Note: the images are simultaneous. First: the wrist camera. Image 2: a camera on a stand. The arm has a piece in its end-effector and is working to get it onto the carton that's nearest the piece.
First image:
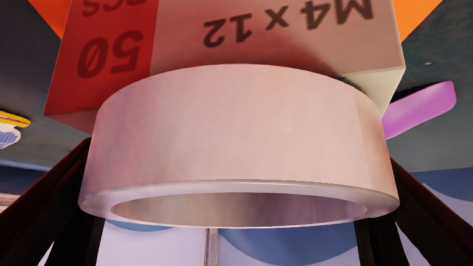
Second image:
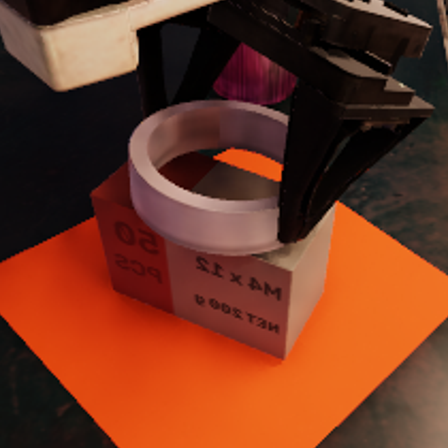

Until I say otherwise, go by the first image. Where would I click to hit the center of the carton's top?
(221, 128)

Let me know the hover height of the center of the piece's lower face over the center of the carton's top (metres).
0.0058 m

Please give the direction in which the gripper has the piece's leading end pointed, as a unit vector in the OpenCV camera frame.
[0.00, -0.92, 0.40]

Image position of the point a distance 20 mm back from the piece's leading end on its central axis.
(238, 203)

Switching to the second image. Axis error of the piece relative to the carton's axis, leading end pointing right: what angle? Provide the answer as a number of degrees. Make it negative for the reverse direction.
-4

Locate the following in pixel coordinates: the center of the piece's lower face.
(228, 191)

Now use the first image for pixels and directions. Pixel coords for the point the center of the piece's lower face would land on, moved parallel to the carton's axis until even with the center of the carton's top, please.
(238, 126)

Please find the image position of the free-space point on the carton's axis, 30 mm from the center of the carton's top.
(219, 217)

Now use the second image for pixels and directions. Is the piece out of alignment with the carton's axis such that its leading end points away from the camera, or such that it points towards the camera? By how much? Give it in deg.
towards, 3°

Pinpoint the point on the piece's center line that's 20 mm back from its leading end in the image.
(231, 157)

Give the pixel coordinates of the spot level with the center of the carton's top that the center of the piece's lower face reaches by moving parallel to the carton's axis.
(229, 201)

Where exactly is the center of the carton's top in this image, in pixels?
(217, 197)

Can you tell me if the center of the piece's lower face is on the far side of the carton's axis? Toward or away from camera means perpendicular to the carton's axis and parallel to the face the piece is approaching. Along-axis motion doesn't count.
no

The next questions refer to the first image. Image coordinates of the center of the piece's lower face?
(238, 142)

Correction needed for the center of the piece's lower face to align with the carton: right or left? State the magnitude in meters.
left, 0.0057 m

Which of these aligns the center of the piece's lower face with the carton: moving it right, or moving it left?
left
